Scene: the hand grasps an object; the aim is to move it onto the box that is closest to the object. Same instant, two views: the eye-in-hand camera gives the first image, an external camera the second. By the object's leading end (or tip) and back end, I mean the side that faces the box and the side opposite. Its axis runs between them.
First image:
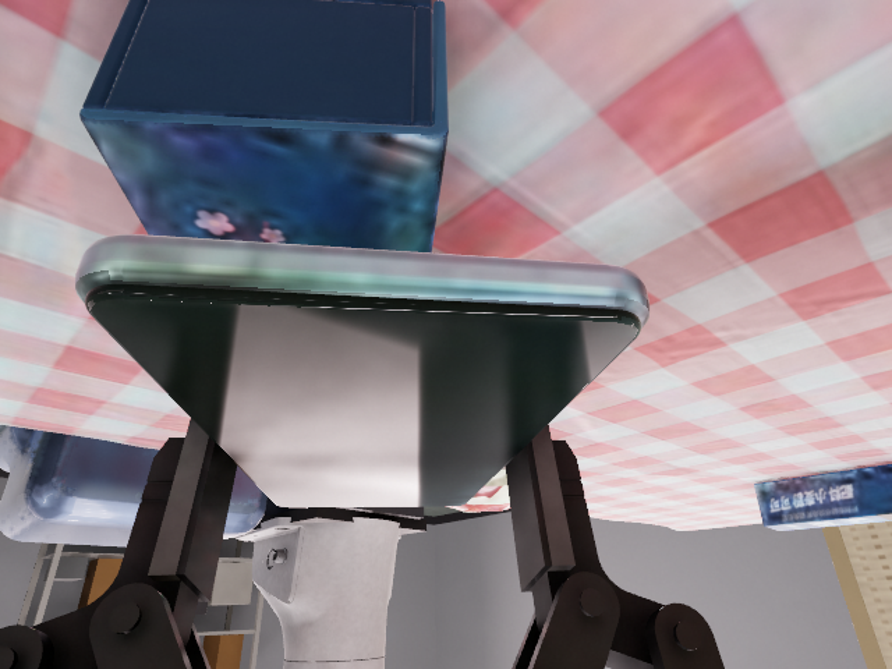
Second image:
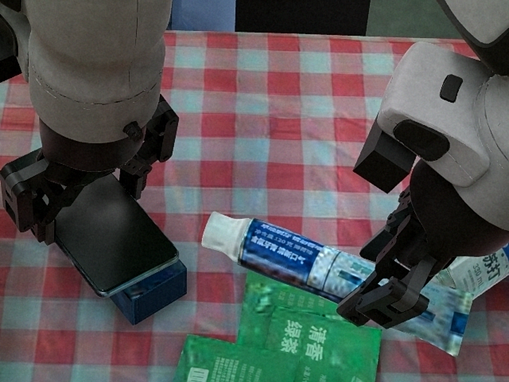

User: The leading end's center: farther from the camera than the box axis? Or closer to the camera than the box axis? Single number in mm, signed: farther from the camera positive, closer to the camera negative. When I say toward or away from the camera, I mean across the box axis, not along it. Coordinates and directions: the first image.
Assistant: -4.5

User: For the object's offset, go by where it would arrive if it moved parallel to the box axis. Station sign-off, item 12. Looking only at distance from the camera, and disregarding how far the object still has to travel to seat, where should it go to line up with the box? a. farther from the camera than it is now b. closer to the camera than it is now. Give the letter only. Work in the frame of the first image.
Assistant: a

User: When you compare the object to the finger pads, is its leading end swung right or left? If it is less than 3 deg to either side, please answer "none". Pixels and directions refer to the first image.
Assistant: none

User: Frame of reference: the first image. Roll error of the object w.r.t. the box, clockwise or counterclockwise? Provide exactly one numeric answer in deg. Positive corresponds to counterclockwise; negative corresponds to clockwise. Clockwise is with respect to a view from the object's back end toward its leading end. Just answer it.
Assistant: -1

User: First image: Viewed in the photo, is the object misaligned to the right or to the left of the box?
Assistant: Right

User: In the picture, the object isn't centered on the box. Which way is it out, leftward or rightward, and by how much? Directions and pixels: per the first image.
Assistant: Rightward, 16.9 mm

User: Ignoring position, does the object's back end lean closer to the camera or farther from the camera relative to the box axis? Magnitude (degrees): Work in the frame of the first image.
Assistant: farther, 1 deg
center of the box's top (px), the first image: (316, 357)
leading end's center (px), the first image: (376, 427)
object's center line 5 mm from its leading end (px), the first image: (375, 446)
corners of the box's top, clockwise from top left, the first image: (50, 111), (448, 138), (405, 440), (266, 438)
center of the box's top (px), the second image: (106, 219)
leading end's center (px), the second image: (88, 214)
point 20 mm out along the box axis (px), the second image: (105, 203)
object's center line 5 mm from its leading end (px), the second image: (88, 210)
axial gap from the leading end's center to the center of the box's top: 20.6 mm
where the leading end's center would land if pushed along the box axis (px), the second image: (90, 230)
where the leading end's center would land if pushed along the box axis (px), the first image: (378, 354)
